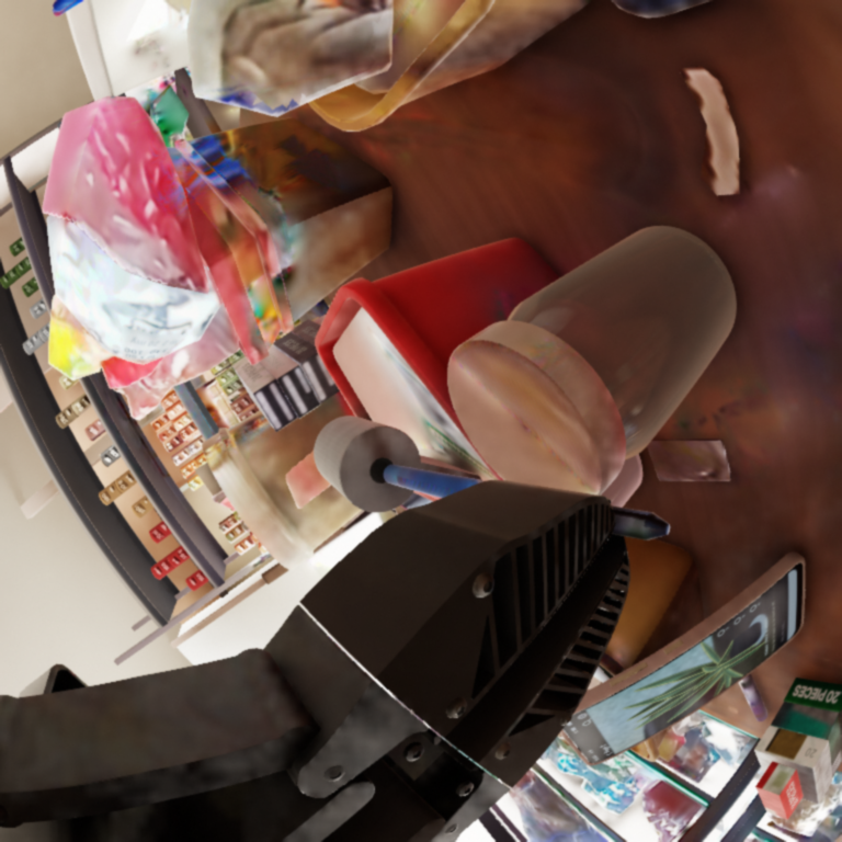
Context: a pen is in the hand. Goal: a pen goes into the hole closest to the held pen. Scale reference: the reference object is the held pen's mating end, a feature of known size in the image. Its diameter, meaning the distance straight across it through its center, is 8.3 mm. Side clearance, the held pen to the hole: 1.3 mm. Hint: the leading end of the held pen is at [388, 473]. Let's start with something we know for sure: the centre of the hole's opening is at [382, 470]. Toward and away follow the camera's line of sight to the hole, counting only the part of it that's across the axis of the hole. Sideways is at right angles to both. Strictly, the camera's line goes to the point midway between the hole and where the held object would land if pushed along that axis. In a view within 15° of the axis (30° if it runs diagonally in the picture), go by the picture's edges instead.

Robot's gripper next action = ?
Swing the pen's back end 8.1° down in the image and 3.9° toward the camera, pivoting on its leading end. Shift the pen 2.8 mm toward the camera. Then slide it straight in.
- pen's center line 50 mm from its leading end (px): [468, 491]
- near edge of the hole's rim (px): [371, 464]
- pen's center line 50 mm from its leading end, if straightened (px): [451, 507]
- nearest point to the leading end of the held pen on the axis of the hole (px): [383, 471]
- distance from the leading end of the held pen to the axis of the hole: 2.9 mm
